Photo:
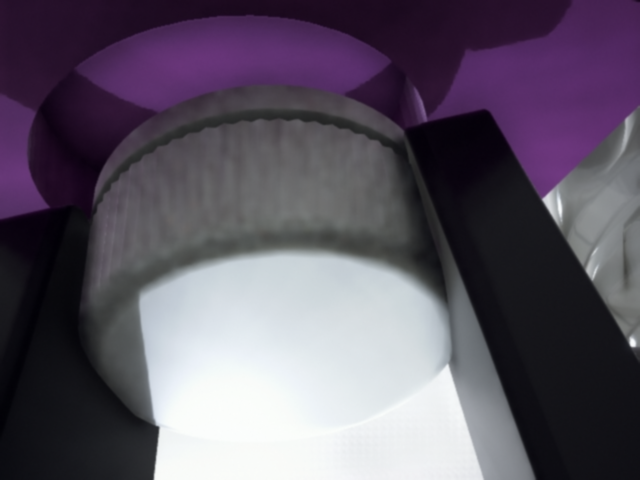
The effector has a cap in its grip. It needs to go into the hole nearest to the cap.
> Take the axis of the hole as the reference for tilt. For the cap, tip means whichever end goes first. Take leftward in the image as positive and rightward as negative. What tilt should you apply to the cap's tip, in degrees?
3°

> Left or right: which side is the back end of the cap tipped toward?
Left

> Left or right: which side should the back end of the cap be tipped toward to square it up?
Right

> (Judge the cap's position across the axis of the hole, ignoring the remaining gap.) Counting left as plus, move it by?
2.3 mm

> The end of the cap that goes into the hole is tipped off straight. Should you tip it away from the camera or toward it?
toward

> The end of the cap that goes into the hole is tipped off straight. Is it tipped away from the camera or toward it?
away

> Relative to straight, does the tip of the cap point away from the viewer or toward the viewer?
away

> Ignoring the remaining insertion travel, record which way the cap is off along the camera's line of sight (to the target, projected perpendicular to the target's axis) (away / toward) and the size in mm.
Away, 0.8 mm
